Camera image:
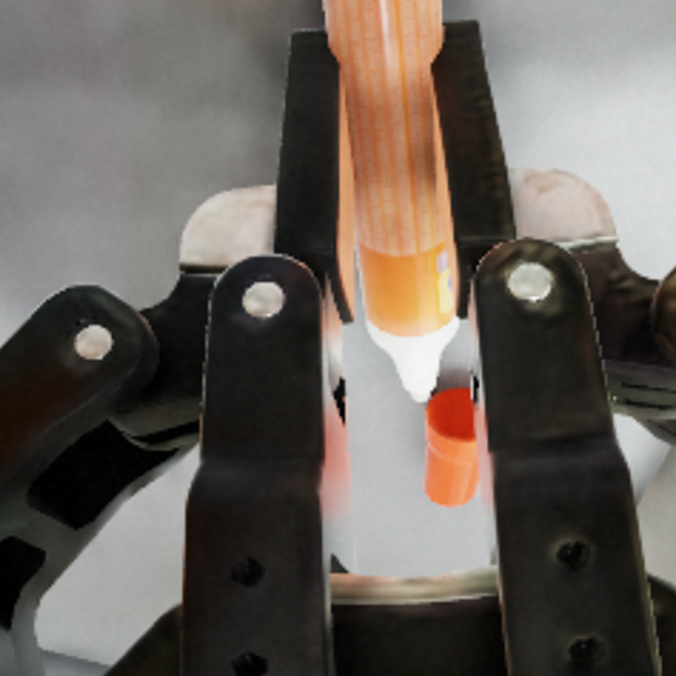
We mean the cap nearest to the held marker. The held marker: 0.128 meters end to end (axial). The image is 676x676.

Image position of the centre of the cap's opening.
(463, 413)
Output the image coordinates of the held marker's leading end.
(421, 396)
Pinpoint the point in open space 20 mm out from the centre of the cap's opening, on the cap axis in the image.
(474, 346)
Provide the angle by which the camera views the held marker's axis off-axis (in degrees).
36
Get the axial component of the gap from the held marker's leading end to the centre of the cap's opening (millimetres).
1.7
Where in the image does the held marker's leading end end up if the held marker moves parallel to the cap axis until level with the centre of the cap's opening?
(420, 402)
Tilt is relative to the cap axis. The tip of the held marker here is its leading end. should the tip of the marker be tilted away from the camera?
no
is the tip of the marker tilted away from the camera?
yes
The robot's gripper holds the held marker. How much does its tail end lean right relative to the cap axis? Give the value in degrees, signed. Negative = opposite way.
-7
